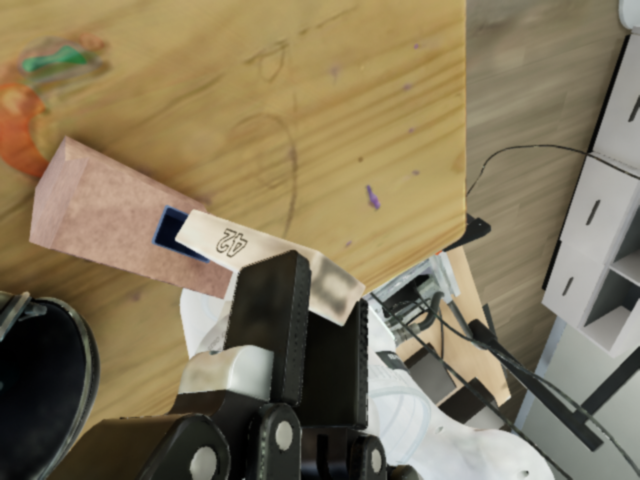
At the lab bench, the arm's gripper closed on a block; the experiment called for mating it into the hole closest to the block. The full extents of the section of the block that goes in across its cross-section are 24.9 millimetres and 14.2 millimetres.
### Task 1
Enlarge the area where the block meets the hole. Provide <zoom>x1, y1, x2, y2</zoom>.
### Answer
<zoom>80, 90, 400, 410</zoom>
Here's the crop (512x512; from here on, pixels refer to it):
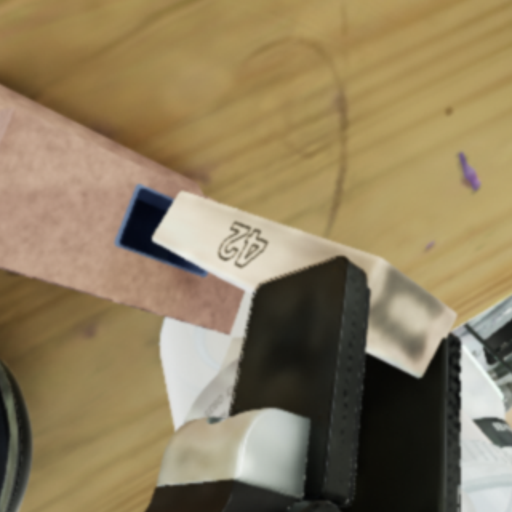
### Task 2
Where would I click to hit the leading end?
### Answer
x=204, y=237
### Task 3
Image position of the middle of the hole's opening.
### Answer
x=173, y=232
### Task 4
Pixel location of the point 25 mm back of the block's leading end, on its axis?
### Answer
x=255, y=259
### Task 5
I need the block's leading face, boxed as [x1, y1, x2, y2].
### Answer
[149, 189, 252, 281]
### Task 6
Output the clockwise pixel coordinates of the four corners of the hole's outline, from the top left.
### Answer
x=140, y=186, x=222, y=222, x=203, y=274, x=118, y=243
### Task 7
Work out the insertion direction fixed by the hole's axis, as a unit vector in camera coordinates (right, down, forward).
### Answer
[-0.73, -0.09, 0.68]
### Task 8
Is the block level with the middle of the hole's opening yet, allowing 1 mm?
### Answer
No
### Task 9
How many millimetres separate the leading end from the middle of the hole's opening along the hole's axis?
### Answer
15.2 mm
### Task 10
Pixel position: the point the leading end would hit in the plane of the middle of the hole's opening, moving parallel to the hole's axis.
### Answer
x=174, y=232
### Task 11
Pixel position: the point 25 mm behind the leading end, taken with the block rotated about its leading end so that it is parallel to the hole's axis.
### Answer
x=262, y=246
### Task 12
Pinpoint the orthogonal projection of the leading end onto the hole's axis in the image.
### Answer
x=203, y=237
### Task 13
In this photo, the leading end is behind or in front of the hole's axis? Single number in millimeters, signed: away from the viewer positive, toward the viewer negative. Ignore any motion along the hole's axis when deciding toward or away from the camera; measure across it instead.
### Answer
0.2
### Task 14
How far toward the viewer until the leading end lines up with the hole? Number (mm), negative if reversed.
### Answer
0.2
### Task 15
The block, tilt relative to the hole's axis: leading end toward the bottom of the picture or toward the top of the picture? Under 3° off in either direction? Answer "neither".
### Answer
Up
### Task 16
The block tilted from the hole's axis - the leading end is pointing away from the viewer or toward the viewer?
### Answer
Away
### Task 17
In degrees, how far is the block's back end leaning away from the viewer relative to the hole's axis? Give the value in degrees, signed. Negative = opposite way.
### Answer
-3
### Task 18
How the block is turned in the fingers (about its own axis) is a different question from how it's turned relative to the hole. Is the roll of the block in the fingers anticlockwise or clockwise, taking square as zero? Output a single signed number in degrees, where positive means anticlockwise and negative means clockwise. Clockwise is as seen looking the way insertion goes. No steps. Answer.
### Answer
1
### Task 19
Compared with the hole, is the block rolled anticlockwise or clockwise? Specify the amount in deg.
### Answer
8° clockwise
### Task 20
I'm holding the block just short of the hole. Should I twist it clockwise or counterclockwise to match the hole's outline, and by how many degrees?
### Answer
Counterclockwise, 8 degrees.
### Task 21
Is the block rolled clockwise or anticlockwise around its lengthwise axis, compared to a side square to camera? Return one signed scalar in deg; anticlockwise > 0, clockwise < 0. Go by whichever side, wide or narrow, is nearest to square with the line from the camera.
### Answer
-7
